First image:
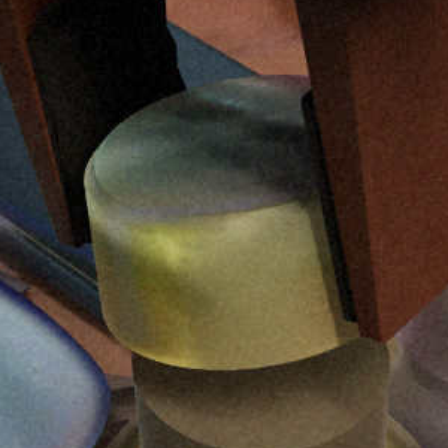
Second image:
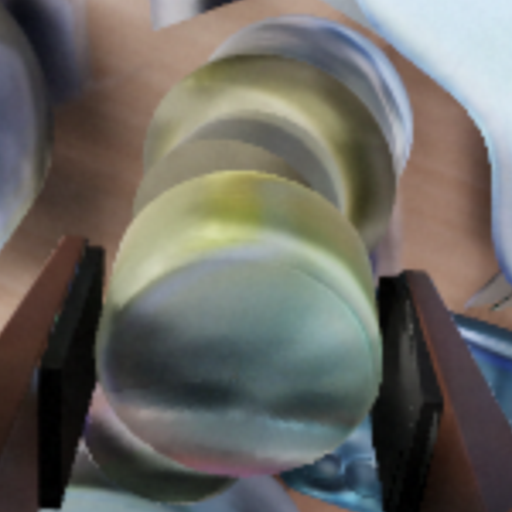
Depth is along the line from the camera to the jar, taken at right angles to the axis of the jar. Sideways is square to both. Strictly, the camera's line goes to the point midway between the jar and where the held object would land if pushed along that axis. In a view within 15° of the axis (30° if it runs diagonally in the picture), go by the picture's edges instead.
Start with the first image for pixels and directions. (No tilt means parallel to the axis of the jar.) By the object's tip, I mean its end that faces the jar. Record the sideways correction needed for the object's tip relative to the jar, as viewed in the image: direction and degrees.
Left, 7°
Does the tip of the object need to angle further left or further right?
Further left
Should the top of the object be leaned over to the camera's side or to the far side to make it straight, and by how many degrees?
To the camera's side, 12 degrees.
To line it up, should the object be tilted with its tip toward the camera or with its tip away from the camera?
Tilt it 12° with its tip away from the camera.
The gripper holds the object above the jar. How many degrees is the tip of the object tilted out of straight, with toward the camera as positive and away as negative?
+12°
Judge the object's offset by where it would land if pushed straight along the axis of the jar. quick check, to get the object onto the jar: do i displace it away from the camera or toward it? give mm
toward the camera, 8.5 mm
